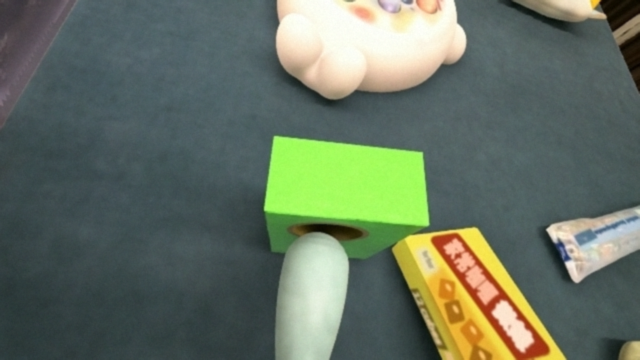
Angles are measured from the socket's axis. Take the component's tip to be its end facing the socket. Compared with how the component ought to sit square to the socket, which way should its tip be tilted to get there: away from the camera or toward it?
Toward it
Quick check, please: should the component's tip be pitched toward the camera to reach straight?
Yes
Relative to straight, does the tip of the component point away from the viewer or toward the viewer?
away
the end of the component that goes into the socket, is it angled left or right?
right
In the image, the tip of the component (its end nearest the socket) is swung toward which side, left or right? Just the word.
right
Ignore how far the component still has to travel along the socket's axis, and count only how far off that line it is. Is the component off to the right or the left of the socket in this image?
The left
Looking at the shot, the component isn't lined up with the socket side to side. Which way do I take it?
Right
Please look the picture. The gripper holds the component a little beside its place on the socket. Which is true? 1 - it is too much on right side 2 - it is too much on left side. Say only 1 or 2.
2
